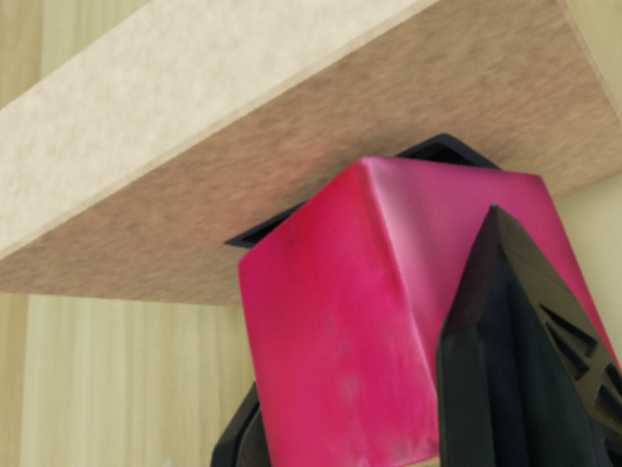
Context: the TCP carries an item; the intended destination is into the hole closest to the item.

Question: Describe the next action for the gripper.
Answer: Tilt the item's back end 3° away from the camera, pivoting on its leading end. Roll it 22° clockwise, as seen from its back end. Shift the item 10.0 mm away from the camera. Then guide it straight in.
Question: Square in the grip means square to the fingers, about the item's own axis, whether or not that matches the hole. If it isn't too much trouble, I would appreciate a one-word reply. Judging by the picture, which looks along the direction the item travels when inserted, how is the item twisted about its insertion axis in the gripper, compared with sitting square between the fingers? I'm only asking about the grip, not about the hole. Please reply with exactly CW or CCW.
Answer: CCW
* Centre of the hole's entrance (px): x=388, y=213
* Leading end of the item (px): x=387, y=217
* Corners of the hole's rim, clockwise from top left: x=238, y=240, x=440, y=139, x=515, y=190, x=353, y=262
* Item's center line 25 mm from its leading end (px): x=429, y=360
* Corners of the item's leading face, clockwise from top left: x=232, y=261, x=365, y=147, x=544, y=173, x=401, y=262
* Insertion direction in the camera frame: [-0.28, -0.89, 0.36]
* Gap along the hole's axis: 4.0 mm
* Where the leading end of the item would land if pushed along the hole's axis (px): x=380, y=197
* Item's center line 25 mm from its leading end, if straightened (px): x=434, y=359
